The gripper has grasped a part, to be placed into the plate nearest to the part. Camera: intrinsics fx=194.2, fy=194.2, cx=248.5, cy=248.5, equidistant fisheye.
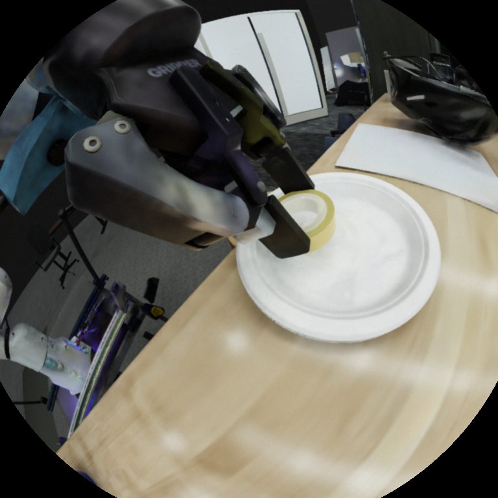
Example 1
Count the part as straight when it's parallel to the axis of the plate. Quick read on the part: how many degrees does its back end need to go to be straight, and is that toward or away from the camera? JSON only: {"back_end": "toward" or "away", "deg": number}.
{"back_end": "away", "deg": 3}
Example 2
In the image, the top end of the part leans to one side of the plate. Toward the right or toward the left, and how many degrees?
Toward the left, 7°
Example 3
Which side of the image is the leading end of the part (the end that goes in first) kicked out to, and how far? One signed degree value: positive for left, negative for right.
-7°
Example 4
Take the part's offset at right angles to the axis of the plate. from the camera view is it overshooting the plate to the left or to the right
to the left
